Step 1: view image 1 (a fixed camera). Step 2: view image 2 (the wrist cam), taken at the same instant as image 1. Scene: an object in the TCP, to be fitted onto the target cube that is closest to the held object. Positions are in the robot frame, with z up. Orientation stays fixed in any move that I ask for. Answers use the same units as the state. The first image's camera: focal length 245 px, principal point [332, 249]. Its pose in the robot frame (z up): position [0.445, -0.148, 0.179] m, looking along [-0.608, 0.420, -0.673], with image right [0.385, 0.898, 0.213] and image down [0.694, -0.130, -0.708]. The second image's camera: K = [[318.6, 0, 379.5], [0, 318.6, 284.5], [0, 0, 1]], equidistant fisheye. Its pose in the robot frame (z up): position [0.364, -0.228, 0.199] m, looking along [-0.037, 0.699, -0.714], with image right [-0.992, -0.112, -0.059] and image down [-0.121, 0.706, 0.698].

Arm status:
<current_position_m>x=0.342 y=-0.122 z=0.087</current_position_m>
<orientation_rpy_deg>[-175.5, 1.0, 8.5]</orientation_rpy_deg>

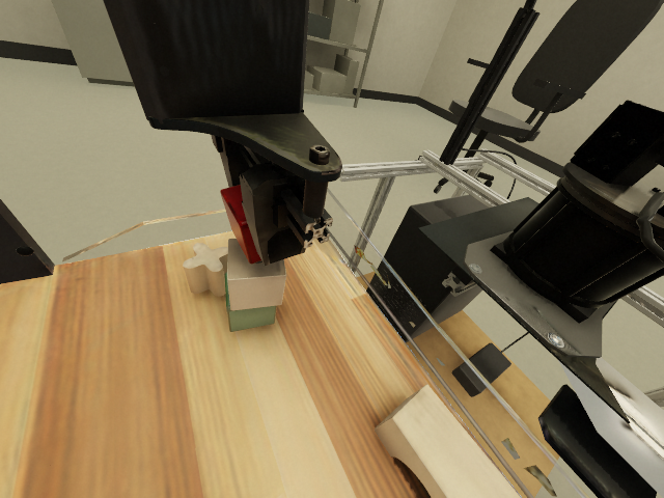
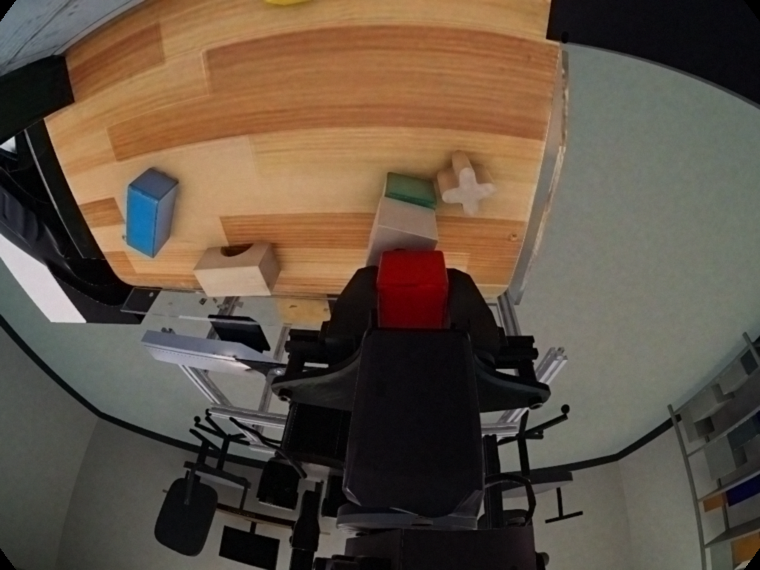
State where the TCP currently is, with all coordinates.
x=0.342 y=-0.122 z=0.087
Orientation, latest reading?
[-175.5, 1.0, 8.5]
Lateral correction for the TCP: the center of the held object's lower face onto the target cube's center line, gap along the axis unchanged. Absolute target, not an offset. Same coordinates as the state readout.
x=0.349 y=-0.129 z=0.087
